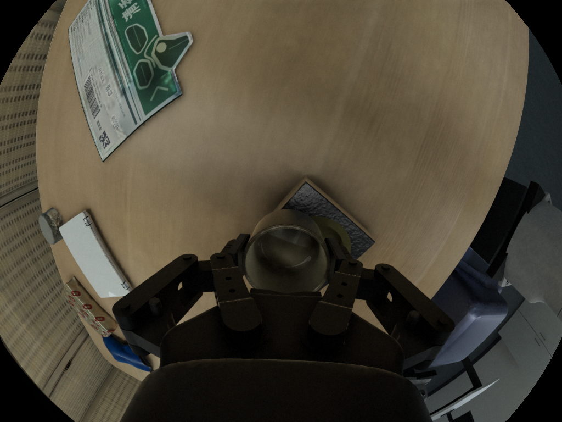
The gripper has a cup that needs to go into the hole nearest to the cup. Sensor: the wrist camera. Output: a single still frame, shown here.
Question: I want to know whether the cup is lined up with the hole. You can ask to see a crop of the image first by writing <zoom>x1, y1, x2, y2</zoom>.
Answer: <zoom>180, 80, 400, 300</zoom>
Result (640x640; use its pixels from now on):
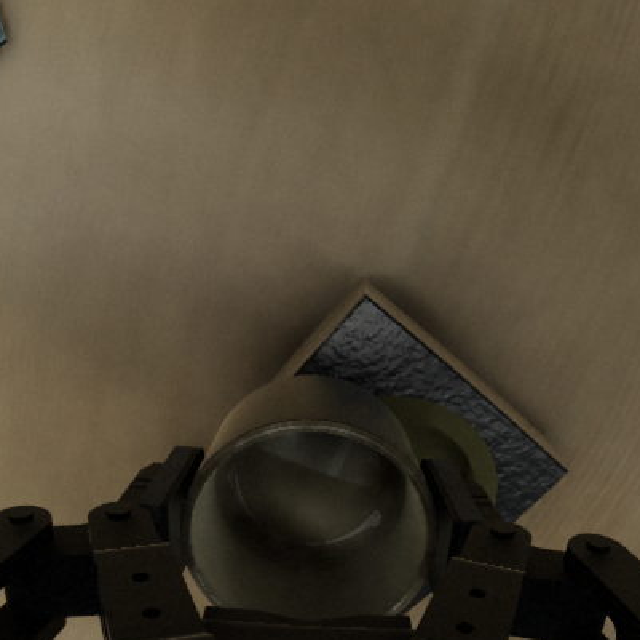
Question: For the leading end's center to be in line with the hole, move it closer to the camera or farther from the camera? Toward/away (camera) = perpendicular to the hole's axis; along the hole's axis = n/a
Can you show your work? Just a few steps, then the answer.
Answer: Leading end at [311, 472], hole at [385, 500]
Gap along the axis ≈ 17.1 mm
Pushed straight in, it lands at [312, 442]
Its miss has a component of 63.1 px closer to the camera
Scale that way ≈ 2.8 px/mm
Offset = 63.1 / 2.8 = 22.5 mm
So: farther
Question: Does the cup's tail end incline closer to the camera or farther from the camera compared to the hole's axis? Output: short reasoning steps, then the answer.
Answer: If it were straight, the cup would be seen about 31° from end-on
It's seen about 24° from end-on
Its tail end leans 31 - 24 = 7° closer to the camera, so its leading end points farther from the camera
So: closer
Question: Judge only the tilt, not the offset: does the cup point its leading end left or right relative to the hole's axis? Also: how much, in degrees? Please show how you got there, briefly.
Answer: Leading end at [311, 472]
30 mm back along its center line: [309, 524]
If it were straight, that would be at [308, 539]
The difference has a component of 2.6 px right
At about 4.35 px/mm, that's 2.6 / 4.35 = 0.6 mm
Its tail end leans asin(0.6 / 30) = 1° that way, so its leading end points left
So: left, 1°
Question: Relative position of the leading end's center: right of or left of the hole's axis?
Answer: left
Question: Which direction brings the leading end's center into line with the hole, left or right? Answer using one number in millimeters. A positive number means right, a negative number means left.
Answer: 21.1
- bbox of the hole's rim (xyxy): [292, 417, 475, 571]
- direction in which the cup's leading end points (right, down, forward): [0.04, -0.26, 0.96]
